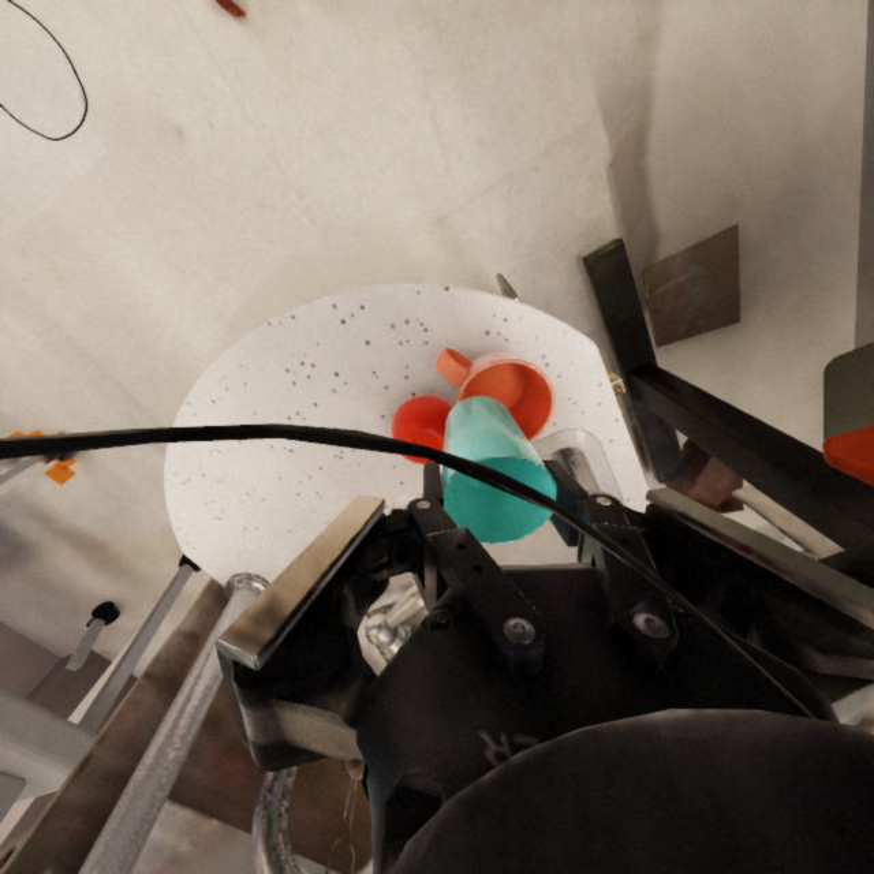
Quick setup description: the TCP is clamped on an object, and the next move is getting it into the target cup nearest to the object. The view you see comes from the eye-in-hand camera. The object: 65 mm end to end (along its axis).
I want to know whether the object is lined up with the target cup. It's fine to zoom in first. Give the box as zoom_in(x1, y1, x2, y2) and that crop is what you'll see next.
zoom_in(370, 320, 600, 550)
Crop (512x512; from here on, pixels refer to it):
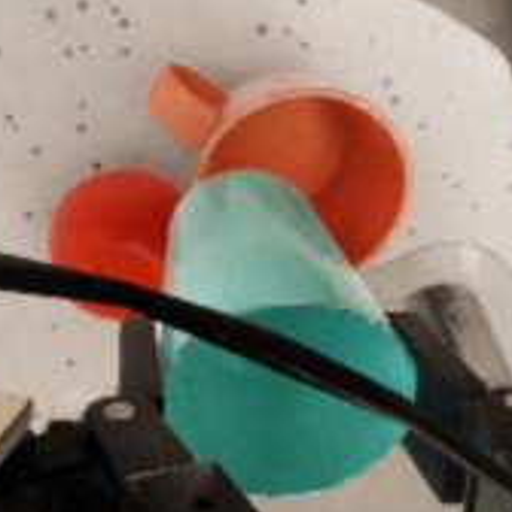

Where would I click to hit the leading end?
(241, 233)

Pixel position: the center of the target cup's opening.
(301, 196)

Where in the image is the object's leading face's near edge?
(220, 170)

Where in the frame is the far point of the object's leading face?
(260, 290)

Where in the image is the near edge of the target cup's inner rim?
(274, 102)

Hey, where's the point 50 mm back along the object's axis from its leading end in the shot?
(271, 356)

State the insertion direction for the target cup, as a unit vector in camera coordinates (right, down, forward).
[0.01, -0.47, 0.88]

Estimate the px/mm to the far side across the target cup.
3.4

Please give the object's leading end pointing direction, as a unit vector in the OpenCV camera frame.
[-0.02, -0.53, 0.85]

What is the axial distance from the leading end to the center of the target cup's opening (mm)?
11.1 mm

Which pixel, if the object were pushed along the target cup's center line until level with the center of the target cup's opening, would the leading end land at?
(237, 214)

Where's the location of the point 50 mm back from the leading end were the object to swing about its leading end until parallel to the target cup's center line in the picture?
(265, 344)

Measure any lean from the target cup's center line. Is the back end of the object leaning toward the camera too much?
No

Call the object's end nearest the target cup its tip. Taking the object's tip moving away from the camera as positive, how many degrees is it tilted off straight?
-4°

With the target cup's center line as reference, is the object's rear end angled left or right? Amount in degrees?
0 degrees
